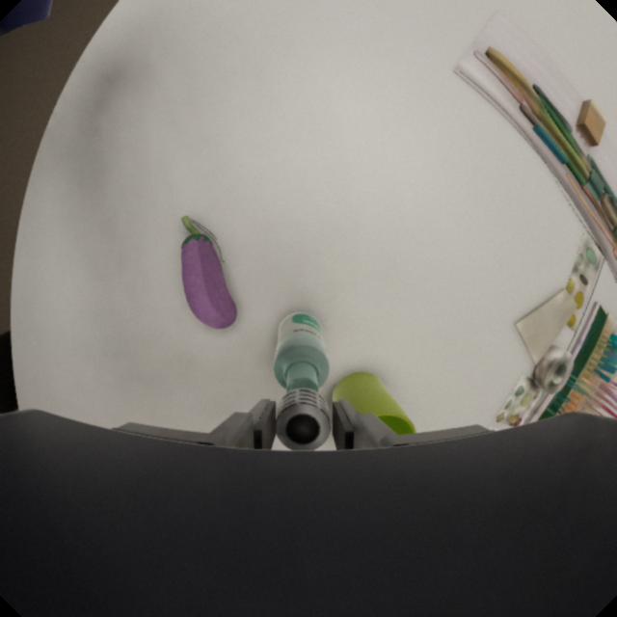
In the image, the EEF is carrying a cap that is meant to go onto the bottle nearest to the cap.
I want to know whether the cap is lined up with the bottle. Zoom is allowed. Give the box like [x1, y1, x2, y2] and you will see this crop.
[240, 310, 390, 460]
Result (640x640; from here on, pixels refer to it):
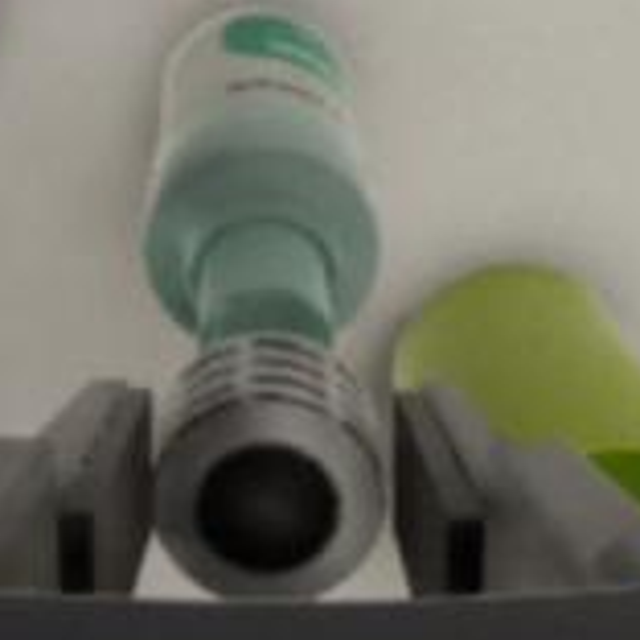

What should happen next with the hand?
Tilt the cap's rear end 15° further from the camera, pivoting on its leading end. Shift the cap 5 mm further from the camera. Then slide it straight on.

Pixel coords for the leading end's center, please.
(267, 435)

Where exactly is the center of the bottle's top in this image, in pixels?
(266, 346)

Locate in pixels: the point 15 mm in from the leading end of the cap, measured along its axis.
(267, 480)

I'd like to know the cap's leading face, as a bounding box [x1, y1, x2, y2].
[158, 331, 376, 533]

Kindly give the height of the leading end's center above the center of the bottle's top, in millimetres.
30 mm

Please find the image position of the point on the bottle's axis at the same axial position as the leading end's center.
(270, 465)

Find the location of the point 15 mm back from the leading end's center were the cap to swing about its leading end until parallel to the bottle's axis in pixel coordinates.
(270, 509)

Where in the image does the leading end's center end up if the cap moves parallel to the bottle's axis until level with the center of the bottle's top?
(263, 318)

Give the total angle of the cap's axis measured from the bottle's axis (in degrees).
15°
